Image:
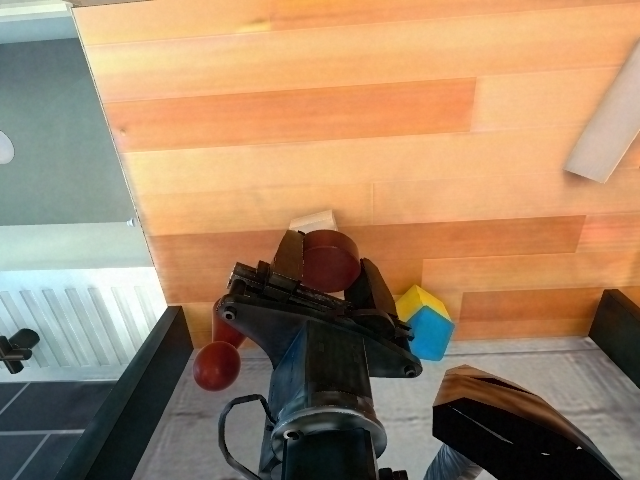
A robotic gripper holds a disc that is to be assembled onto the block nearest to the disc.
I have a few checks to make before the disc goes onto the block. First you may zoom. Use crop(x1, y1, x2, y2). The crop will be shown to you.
crop(270, 180, 420, 330)
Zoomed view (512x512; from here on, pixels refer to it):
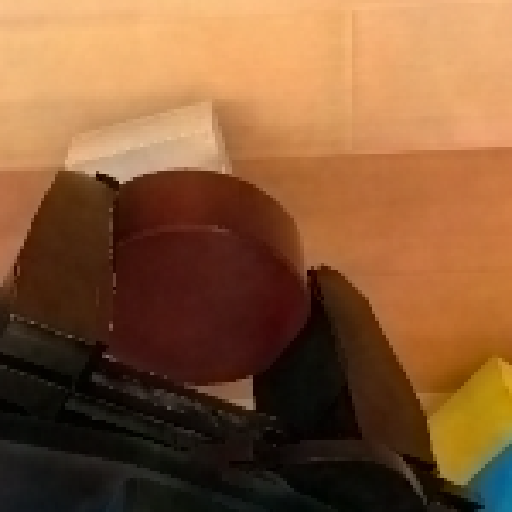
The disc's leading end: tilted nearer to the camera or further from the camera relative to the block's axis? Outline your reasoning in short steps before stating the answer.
Leading end at (192, 250)
10 mm back along its center line: (188, 290)
If it were straight, that would be at (191, 277)
The difference has a component of 13.5 px further from the camera
At about 4.99 px/mm, that's 13.5 / 4.99 = 2.7 mm
Its tail end leans asin(2.7 / 10) = 16° that way, so its leading end points nearer to the camera
So: Nearer
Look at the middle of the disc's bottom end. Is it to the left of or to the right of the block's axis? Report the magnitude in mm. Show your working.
Leading end at (192, 250), block at (159, 213)
Gap along the axis ≈ 18.4 mm
Pushed straight on, it lands at (193, 205)
Its miss has a component of 33.4 px to the right
Scale that way ≈ 5.12 px/mm
Offset = 33.4 / 5.12 = 6.5 mm
So: Right, 6.5 mm
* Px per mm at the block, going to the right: 5.1
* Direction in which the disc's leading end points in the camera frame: [0.07, -0.67, 0.74]
